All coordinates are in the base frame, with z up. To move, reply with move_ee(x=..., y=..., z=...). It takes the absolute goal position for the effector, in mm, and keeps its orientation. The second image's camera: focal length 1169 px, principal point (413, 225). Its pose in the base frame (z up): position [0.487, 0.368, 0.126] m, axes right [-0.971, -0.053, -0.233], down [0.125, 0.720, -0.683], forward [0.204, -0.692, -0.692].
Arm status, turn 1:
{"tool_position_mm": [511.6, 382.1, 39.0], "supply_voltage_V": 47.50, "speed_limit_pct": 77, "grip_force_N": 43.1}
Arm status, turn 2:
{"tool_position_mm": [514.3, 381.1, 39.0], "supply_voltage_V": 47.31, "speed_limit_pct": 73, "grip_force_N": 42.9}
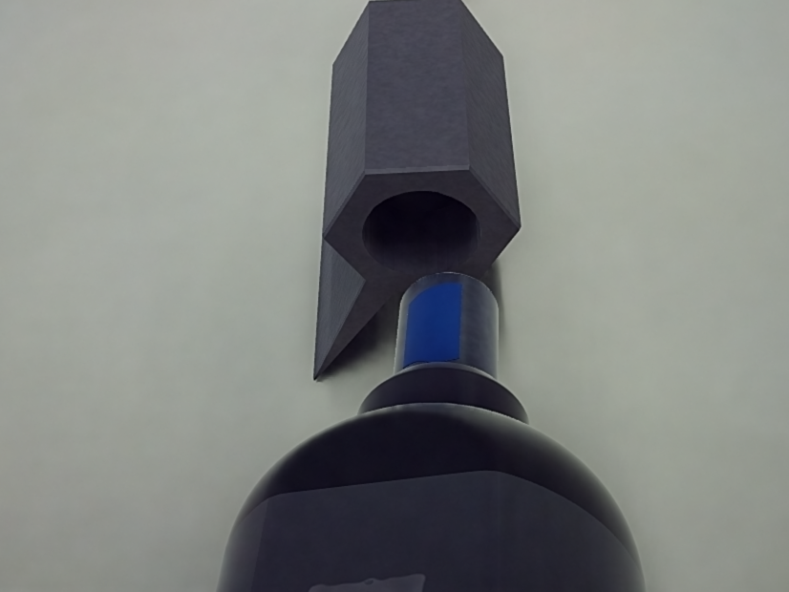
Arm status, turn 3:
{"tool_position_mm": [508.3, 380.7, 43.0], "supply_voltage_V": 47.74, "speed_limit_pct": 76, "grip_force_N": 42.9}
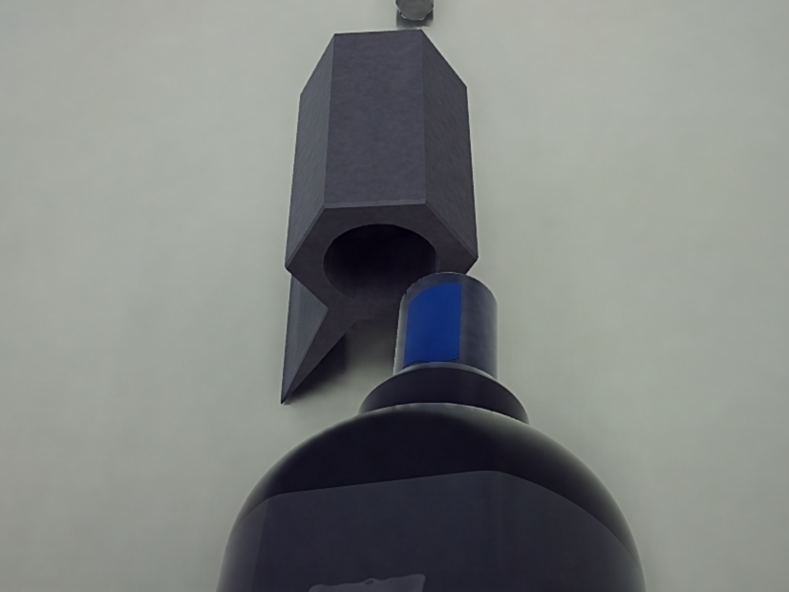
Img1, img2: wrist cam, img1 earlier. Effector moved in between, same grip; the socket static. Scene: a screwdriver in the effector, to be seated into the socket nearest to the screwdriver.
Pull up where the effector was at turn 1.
[511.6, 382.1, 39.0]
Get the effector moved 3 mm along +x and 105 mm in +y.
move_ee(x=511.3, y=485.7, z=43.0)
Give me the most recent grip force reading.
42.9 N
